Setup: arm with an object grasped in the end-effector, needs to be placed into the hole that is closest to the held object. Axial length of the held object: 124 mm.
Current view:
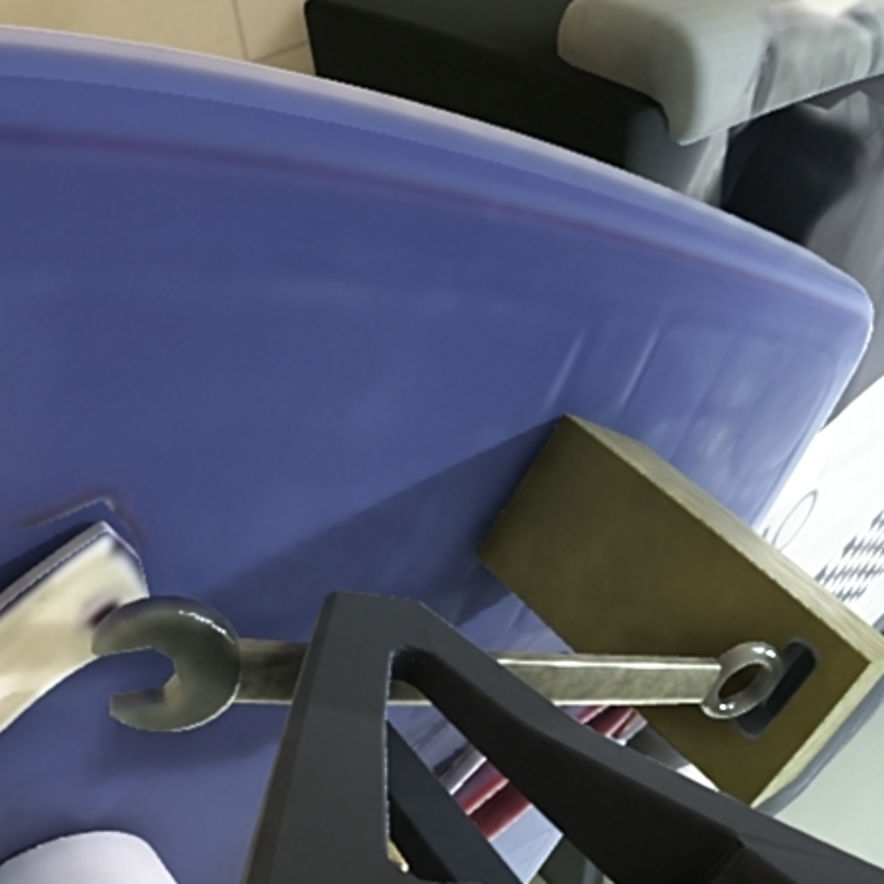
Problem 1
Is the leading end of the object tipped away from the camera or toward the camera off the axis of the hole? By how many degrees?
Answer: 26 deg toward

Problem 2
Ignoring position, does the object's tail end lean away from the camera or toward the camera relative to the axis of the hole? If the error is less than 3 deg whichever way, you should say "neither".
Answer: Away

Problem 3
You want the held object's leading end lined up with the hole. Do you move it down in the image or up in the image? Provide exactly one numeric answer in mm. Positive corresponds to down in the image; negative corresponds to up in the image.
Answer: 2

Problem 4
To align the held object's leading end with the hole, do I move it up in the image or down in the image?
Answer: Down

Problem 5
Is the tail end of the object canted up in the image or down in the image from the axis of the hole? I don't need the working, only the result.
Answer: Up
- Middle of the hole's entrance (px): (774, 688)
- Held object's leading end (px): (772, 680)
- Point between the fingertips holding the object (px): (356, 665)
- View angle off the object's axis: 44 deg
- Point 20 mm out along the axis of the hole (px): (742, 698)
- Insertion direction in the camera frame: [0.55, 0.03, 0.83]
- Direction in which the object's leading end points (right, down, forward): [0.87, 0.07, 0.48]
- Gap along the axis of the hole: 1 mm
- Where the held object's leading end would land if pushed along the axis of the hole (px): (773, 680)
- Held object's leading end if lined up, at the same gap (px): (772, 688)
